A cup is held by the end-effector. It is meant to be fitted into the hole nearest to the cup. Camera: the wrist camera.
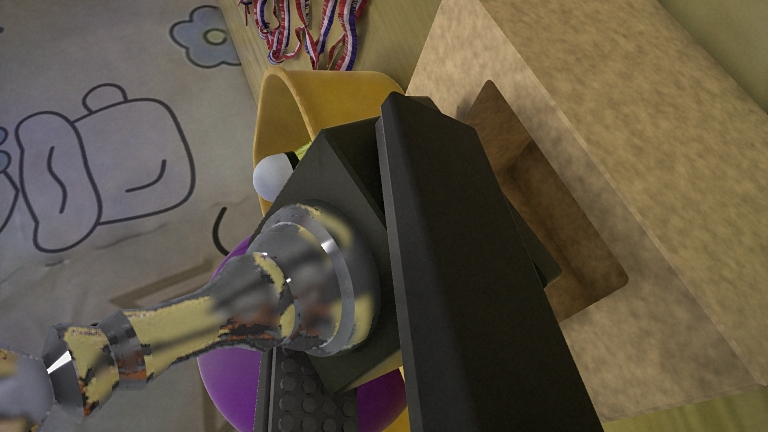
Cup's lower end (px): (428, 234)
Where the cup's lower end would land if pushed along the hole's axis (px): (474, 219)
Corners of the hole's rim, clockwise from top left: (488, 75), (632, 281), (510, 350), (423, 192)
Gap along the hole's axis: 14.5 mm
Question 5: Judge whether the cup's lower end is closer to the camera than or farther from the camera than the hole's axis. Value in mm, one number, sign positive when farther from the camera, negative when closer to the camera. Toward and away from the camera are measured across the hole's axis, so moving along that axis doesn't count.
9.9
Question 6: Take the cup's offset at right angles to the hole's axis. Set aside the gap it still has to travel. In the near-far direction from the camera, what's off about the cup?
It's too far from the camera.
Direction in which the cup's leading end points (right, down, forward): [0.66, -0.19, 0.73]
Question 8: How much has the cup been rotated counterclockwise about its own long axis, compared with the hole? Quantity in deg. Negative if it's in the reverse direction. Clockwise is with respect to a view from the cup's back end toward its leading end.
-1
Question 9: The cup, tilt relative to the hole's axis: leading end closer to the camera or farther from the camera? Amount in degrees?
Farther, 23°
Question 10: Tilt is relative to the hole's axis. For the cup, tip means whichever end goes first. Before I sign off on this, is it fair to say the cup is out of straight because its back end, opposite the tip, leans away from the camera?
No
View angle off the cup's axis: 39°
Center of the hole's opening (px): (500, 225)
